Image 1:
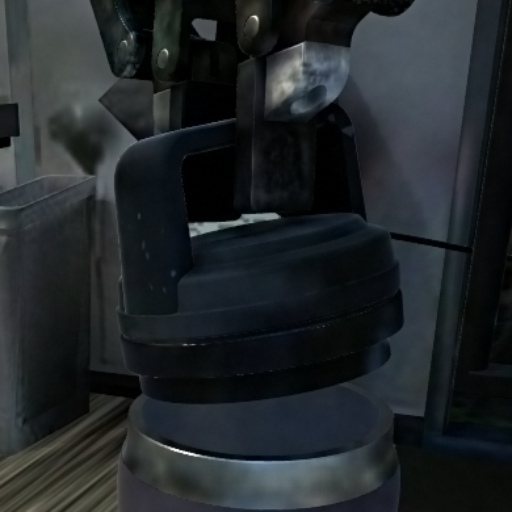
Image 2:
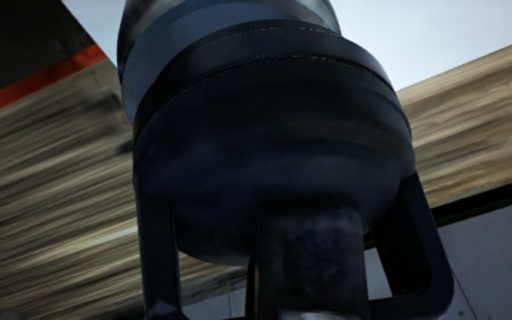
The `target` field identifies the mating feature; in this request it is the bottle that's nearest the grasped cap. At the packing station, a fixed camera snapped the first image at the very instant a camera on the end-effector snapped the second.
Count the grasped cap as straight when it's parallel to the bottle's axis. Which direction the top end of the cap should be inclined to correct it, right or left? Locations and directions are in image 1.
It should be inclined to the right.
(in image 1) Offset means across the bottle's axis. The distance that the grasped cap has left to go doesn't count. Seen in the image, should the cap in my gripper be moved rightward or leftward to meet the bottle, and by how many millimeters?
Leftward, 0.7 mm
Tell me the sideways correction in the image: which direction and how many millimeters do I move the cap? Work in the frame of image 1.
Left, 0.7 mm
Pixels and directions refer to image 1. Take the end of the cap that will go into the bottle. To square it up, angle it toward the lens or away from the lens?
Away from the lens
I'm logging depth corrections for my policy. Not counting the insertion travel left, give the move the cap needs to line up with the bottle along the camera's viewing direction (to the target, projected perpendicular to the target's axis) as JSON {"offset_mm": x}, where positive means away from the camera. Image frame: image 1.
{"offset_mm": 8.8}
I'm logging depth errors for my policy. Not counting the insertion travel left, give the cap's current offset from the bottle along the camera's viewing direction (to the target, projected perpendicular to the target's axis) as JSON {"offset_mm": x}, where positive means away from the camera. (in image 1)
{"offset_mm": -8.8}
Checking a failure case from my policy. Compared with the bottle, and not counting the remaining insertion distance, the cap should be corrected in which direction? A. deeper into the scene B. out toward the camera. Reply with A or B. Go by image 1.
A
